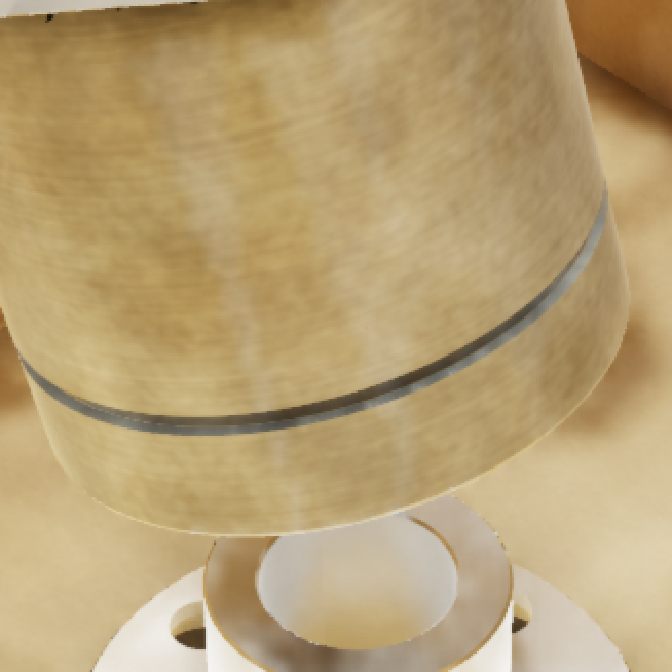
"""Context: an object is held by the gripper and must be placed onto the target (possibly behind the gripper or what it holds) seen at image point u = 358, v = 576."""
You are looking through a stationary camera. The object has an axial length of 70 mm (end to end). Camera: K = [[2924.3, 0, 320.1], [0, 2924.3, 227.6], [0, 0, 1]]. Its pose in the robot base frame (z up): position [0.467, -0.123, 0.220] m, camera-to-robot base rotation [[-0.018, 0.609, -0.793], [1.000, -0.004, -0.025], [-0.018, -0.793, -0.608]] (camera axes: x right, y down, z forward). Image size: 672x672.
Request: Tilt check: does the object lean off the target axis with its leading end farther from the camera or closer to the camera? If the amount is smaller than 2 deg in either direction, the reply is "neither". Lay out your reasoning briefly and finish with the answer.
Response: If it were straight, the object would be seen about 50° from end-on
It's seen about 57° from end-on
Its top leans 57 - 50 = 7° farther from the camera, so its leading end points closer to the camera
So: Closer

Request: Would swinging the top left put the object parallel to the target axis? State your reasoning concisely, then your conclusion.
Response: Leading end at (336, 350)
30 mm back along its center line: (248, 49)
If it were straight, that would be at (330, 60)
The difference has a component of 82.6 px left
At about 12.51 px/mm, that's 82.6 / 12.51 = 6.6 mm
Its top leans asin(6.6 / 30) = 13° that way, so its leading end points right
So: No

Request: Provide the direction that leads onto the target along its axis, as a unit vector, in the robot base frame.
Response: [0.00, 0.00, -1.00]

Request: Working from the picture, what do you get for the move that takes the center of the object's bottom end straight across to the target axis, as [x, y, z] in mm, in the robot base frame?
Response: [-0.3, 1.6, 0.0]

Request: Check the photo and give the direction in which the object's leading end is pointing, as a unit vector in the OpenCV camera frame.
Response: [0.24, 0.83, 0.51]

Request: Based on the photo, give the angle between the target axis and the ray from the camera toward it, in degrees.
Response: 46 deg

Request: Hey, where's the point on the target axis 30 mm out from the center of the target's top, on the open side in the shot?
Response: (354, 321)

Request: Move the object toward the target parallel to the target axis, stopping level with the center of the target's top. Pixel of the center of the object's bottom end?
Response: (340, 578)
